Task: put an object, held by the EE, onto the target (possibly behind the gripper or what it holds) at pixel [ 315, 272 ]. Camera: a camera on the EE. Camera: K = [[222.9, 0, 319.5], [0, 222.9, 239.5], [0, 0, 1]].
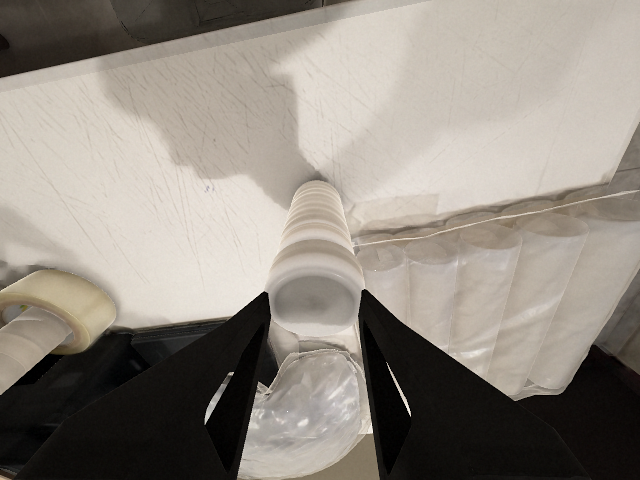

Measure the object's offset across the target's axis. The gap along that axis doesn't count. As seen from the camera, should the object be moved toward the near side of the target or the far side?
far
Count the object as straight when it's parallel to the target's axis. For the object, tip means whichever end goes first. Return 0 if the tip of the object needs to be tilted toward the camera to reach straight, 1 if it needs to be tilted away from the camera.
1
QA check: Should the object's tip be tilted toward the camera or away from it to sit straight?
The tip should be tilted 2.2° away from the camera.
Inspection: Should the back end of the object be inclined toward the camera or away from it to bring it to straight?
The back end should be inclined 2.2° toward the camera.
